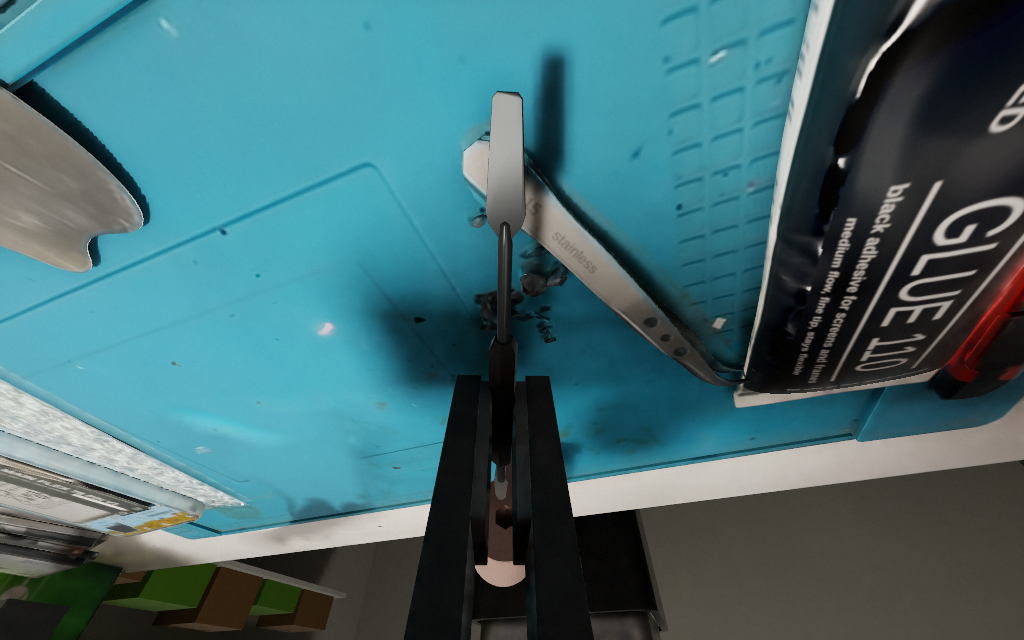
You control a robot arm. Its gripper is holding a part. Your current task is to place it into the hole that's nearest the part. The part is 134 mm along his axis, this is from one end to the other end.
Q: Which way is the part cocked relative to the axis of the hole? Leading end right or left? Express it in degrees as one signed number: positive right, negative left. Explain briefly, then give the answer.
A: Leading end at (500, 498)
50 mm back along its center line: (502, 422)
If it were straight, that would be at (503, 433)
The difference has a component of 1.5 px left
At about 3.41 px/mm, that's 1.5 / 3.41 = 0.4 mm
Its rear end leans asin(0.4 / 50) = 0° that way
=> 0
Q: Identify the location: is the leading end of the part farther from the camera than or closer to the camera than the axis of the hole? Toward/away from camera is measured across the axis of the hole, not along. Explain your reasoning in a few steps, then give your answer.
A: Leading end at (500, 498), hole at (505, 517)
Gap along the axis ≈ 3.0 mm
Pushed straight in, it lands at (500, 501)
Its miss has a component of 14.9 px farther from the camera
Scale that way ≈ 2.78 px/mm
Offset = 14.9 / 2.78 = 5.4 mm
=> farther
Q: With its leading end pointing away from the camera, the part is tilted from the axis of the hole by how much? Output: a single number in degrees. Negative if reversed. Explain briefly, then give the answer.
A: If it were straight, the part would be seen about 20° from end-on
It's seen about 24° from end-on
Its rear end leans 24 - 20 = 4° farther from the camera, so its leading end points closer to the camera
=> -4
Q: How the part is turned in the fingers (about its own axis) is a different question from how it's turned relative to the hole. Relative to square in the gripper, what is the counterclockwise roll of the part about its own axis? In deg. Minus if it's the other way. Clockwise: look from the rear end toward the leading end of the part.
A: -10
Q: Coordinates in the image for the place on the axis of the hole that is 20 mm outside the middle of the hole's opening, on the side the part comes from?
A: (506, 496)
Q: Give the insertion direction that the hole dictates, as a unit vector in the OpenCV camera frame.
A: [-0.03, 0.72, 0.69]
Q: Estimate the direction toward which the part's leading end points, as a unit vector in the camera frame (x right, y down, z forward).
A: [-0.03, 0.77, 0.64]
